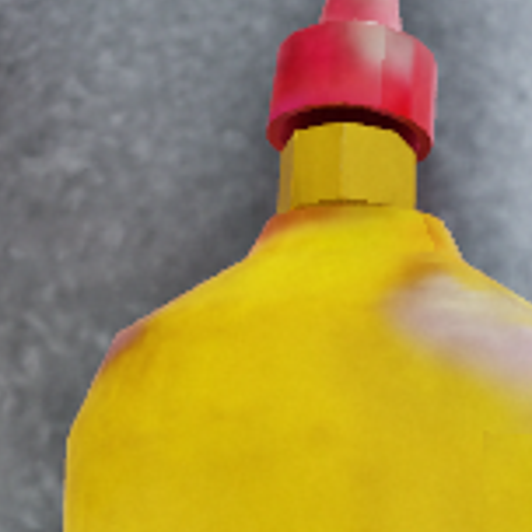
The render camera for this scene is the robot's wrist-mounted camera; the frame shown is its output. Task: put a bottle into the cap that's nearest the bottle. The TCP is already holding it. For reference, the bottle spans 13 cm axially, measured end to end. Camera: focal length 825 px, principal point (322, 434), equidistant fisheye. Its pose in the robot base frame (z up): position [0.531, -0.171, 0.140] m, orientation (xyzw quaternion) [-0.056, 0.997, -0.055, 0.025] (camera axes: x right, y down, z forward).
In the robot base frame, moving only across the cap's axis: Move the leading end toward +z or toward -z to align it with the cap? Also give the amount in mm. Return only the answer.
-z, 2 mm
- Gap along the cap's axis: 3 mm
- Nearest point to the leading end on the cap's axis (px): (346, 160)
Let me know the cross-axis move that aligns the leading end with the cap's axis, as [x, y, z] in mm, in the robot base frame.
[0.2, 0.0, -2.1]
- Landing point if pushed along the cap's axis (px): (350, 131)
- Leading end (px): (347, 152)
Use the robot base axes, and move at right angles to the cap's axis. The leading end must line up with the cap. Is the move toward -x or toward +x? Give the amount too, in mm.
0 mm
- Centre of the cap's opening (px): (349, 139)
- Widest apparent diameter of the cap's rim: 141 px
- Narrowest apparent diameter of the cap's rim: 61 px
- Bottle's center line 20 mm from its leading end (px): (342, 319)
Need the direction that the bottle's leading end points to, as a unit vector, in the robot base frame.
[0.08, -1.00, 0.00]
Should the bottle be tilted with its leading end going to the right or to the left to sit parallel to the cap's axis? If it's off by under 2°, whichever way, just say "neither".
Right
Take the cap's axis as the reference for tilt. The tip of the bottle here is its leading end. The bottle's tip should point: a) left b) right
b
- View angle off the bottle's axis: 63.8°
